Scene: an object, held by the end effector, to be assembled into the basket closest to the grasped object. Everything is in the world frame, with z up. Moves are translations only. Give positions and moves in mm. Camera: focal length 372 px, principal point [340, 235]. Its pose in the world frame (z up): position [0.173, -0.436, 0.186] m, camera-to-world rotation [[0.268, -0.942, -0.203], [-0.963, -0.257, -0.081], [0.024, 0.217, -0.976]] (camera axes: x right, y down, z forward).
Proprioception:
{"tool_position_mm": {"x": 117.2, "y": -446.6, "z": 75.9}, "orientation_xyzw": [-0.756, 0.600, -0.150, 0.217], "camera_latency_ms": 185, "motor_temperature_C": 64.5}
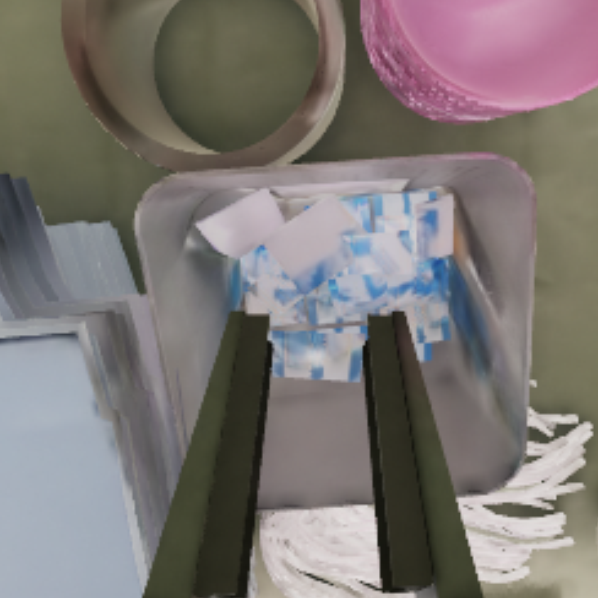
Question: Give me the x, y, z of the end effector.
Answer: {"x": 117.2, "y": -446.6, "z": 75.9}
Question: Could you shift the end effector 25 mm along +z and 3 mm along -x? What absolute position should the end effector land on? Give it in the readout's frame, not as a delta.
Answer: {"x": 114.2, "y": -446.6, "z": 100.9}
